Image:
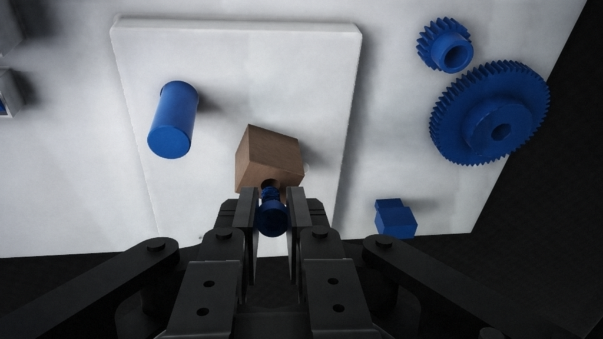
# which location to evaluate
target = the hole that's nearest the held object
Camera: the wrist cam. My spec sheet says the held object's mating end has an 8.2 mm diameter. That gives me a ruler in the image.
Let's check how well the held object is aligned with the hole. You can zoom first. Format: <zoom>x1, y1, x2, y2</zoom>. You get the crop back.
<zoom>230, 170, 330, 270</zoom>
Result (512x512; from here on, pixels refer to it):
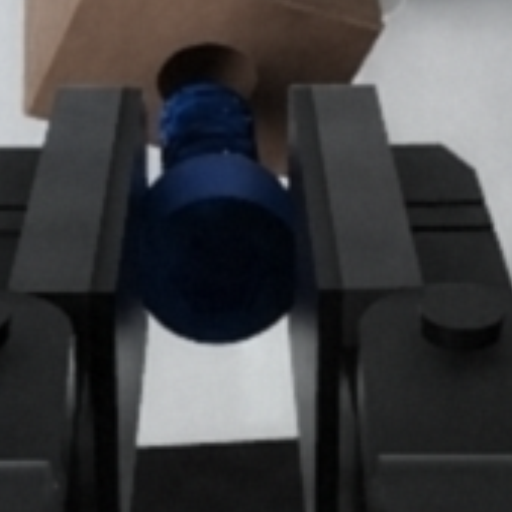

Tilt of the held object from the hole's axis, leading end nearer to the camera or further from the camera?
further

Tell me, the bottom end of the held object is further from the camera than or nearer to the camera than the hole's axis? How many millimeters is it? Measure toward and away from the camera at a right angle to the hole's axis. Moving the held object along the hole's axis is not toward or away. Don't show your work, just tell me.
2 mm further

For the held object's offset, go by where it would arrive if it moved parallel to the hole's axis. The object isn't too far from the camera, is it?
Yes, it is.

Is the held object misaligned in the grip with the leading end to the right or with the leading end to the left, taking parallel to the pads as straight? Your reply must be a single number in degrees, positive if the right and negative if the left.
-3
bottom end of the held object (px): [206, 123]
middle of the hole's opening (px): [206, 81]
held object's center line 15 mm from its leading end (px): [213, 196]
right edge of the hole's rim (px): [256, 76]
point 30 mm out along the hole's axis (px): [230, 336]
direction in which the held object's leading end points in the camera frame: [-0.11, -0.34, 0.93]
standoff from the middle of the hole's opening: 4 mm
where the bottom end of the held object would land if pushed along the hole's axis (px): [204, 94]
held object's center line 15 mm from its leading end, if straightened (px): [217, 246]
